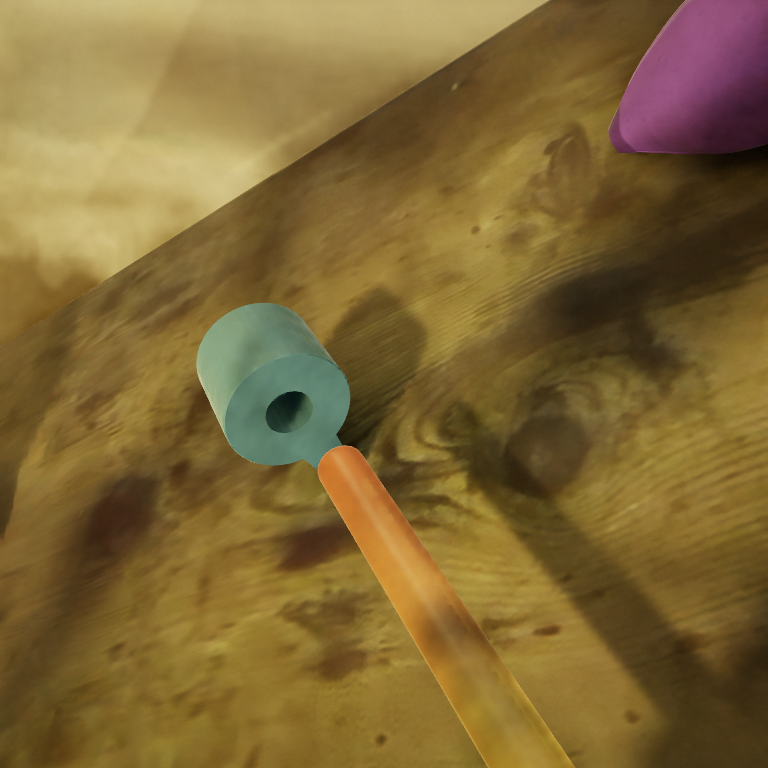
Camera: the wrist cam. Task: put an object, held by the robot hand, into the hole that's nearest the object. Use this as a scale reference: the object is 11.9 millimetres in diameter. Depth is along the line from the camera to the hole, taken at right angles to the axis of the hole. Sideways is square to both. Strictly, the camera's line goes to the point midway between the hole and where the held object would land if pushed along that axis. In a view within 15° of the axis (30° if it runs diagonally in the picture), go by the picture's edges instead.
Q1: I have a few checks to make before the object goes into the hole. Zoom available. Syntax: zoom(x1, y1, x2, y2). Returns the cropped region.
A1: zoom(190, 270, 480, 560)
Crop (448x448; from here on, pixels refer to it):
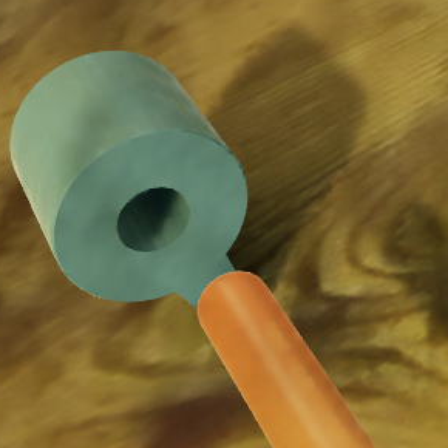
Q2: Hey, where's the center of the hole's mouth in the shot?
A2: [153, 220]
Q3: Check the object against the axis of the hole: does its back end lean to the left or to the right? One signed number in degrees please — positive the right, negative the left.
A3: 0
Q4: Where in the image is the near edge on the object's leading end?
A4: [213, 272]
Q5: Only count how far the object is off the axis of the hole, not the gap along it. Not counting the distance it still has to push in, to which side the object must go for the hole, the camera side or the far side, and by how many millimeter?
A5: To the far side, 5.5 mm.
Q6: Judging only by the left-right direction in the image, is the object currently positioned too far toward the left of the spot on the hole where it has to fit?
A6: No
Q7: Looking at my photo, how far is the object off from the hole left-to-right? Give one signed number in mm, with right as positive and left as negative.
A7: +4.0 mm
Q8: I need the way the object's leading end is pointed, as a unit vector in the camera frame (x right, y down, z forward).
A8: [-0.42, -0.52, 0.74]
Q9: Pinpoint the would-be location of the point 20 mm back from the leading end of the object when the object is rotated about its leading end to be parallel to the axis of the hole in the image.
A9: [277, 374]
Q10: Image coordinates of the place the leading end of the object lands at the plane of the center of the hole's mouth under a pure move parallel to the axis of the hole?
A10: [160, 188]
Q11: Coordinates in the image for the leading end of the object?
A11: [226, 294]
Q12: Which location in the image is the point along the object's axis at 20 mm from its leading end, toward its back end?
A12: [278, 375]
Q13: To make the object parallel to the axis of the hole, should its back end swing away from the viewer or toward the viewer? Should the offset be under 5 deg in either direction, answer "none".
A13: none
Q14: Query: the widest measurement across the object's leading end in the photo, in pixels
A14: 70
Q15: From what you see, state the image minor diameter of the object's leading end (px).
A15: 49
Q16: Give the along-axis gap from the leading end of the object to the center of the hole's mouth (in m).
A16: 0.0324
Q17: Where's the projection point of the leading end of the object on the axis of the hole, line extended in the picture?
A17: [218, 328]
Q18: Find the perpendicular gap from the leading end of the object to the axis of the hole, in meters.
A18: 0.0068
